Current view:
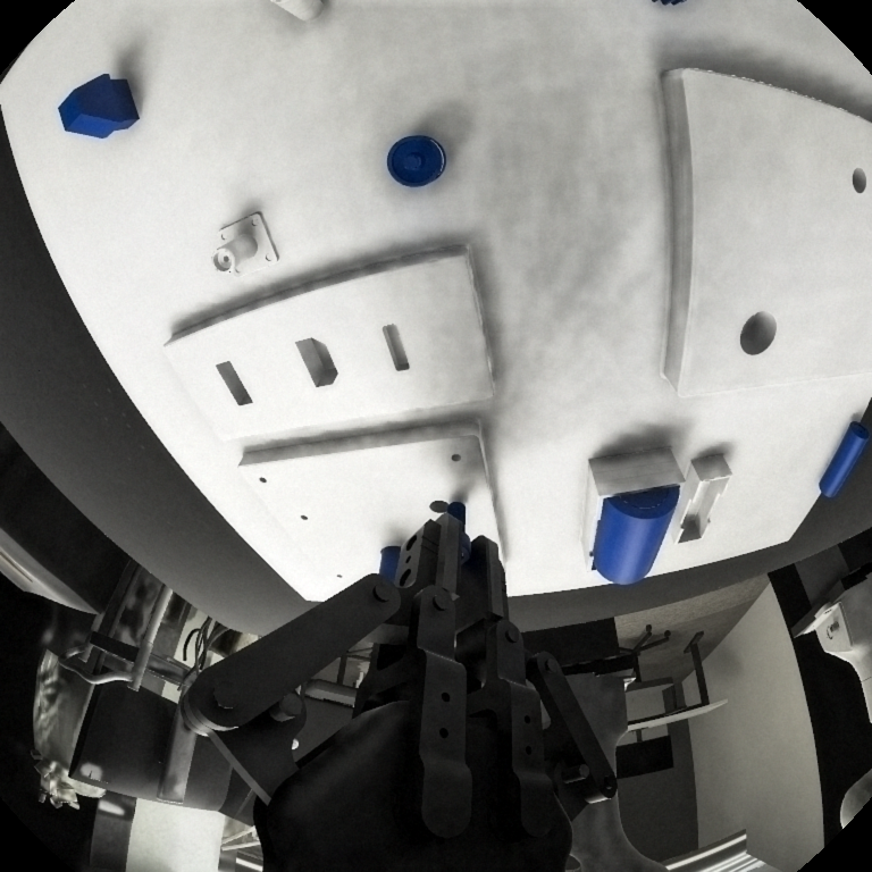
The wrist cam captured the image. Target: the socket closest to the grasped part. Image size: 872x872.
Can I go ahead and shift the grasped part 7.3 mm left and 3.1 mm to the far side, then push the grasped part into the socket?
No. Tilt the grasped part's tail end 12.1° to the far side, pivoting on its leading end. Then make that move, and push it straight in.
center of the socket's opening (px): (439, 507)
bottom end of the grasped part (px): (456, 508)
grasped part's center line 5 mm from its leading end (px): (456, 515)
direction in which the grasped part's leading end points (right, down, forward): [0.08, -0.50, 0.86]
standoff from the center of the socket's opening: 2.5 mm
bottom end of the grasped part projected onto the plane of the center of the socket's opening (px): (456, 503)
